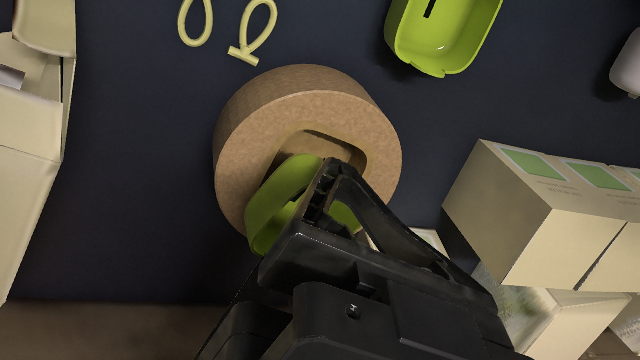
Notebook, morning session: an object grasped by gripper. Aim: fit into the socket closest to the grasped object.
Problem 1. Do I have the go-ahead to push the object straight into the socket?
No. Swing the object's tail end 3° left and 11° to the near side, pivoting on its leading end. Turn it 10° counterclockwise, as seen from its tail end. Shift the object 7.9 mm right and 6.2 mm to the far side. Then push it straight in.

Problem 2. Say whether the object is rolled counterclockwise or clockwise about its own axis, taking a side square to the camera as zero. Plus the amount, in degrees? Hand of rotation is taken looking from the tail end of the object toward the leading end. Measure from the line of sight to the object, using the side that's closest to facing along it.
34° counterclockwise
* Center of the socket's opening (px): [312, 180]
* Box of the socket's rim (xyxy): [256, 129, 366, 223]
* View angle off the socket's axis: 36°
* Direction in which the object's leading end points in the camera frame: [-0.33, -0.67, 0.66]
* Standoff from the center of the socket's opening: 13.0 mm
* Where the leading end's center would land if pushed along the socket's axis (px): [292, 175]
